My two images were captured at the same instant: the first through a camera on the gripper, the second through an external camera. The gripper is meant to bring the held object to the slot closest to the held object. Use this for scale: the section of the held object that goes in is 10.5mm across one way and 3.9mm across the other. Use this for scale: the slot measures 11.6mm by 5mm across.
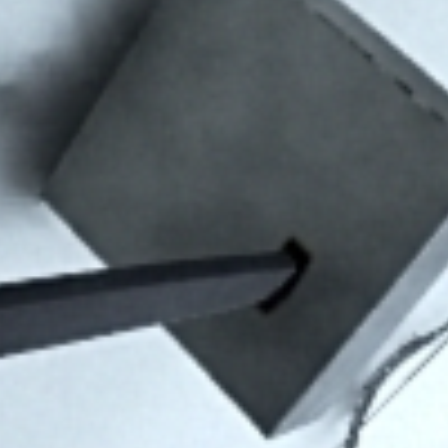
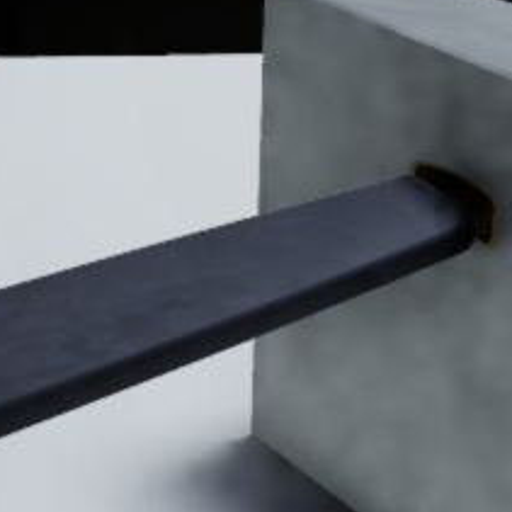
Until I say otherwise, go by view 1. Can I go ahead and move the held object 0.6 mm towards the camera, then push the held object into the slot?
Not yet. Swing the held object's rear end 4 degrees towards the camera, pivoting on its leading end. Twist it 13 degrees counterclockwise, as seen from its rear end. Then make that move, and push it straight in.
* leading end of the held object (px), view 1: (273, 278)
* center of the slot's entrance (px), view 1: (279, 277)
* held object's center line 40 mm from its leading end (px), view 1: (88, 309)
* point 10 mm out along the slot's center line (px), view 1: (245, 284)
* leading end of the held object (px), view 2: (448, 207)
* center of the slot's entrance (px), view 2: (452, 200)
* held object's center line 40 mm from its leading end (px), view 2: (72, 331)
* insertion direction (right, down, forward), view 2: [0.75, -0.22, 0.62]
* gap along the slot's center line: 0.9 mm
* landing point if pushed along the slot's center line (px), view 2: (454, 205)
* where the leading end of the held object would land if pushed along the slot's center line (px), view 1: (276, 277)
